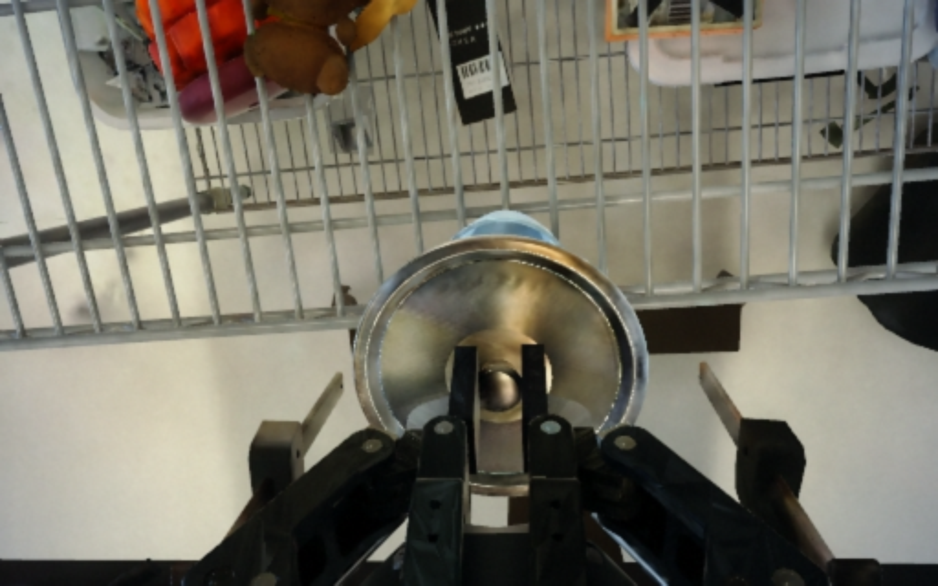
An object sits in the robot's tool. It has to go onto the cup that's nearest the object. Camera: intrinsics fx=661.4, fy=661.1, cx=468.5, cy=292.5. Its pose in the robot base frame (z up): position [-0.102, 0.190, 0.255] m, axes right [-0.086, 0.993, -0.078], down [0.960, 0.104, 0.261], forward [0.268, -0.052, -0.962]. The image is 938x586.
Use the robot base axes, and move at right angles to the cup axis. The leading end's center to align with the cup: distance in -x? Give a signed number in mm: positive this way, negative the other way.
26.8
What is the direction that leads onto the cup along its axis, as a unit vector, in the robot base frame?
[0.00, 0.00, -1.00]
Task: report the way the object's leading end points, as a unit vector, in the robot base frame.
[-0.09, -0.02, -1.00]
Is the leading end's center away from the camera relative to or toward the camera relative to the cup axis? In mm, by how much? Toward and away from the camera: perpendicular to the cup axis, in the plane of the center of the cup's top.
away, 26.8 mm
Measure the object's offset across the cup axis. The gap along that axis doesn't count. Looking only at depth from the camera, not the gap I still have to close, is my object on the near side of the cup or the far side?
It's on the far side.
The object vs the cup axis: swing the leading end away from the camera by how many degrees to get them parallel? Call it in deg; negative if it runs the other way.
5
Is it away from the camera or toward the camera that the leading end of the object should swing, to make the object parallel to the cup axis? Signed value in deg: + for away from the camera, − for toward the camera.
5
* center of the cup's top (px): (503, 289)
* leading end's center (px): (498, 371)
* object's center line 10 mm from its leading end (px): (497, 385)
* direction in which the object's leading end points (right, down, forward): [0.06, -0.35, 0.93]
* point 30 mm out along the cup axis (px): (500, 315)
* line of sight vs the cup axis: 15°
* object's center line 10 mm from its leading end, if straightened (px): (497, 382)
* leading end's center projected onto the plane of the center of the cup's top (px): (499, 363)
